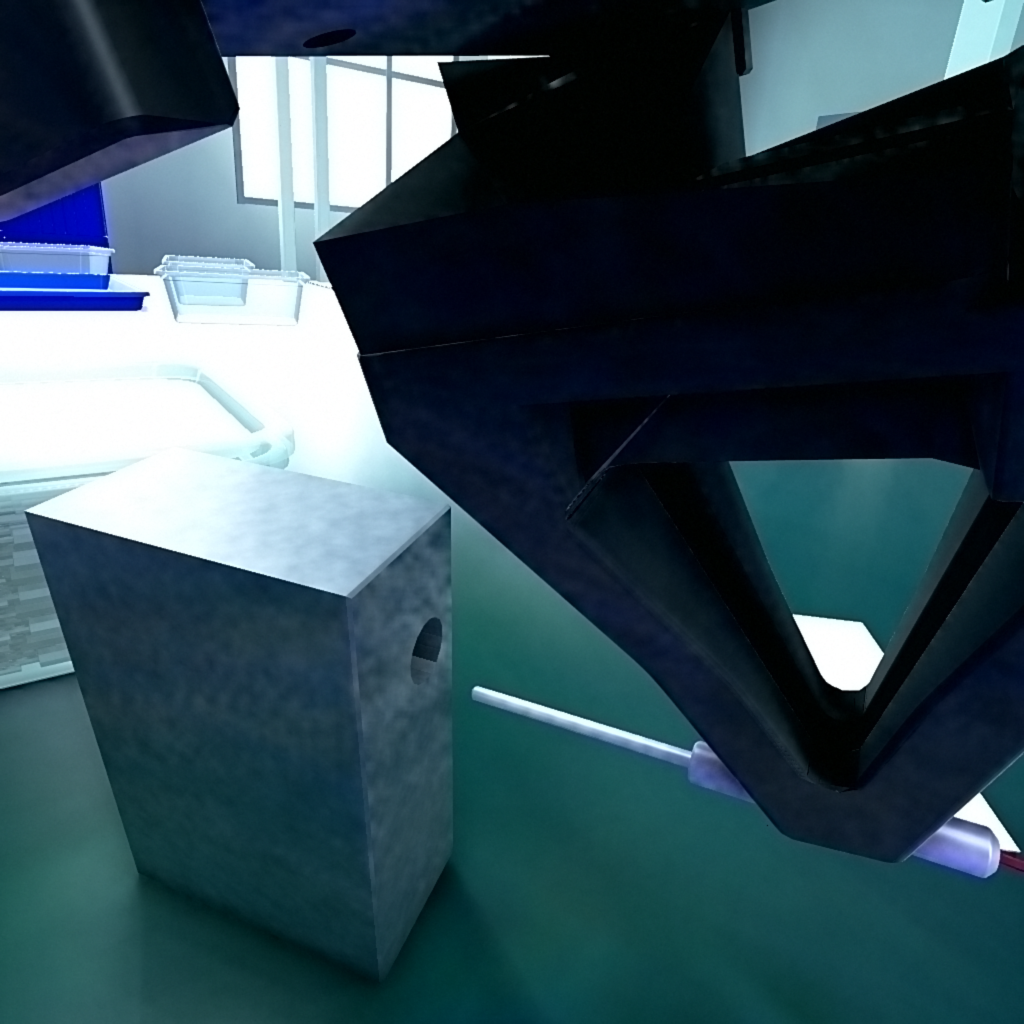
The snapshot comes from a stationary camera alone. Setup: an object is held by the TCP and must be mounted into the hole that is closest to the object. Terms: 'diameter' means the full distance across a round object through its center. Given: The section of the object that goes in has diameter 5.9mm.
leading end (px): (473, 692)
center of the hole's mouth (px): (427, 650)
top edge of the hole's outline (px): (437, 616)
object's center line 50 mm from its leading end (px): (793, 793)
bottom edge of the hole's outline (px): (416, 685)
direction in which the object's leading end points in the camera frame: [-0.89, -0.16, 0.44]
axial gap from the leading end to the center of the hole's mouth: 9.8 mm
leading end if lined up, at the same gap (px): (479, 665)
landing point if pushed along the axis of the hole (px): (420, 676)

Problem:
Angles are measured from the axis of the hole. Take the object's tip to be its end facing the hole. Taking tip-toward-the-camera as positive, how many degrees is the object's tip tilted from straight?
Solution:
-8 degrees

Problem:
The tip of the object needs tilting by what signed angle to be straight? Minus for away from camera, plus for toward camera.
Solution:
+8°

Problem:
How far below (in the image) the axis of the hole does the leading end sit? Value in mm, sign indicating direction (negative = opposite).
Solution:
4.4
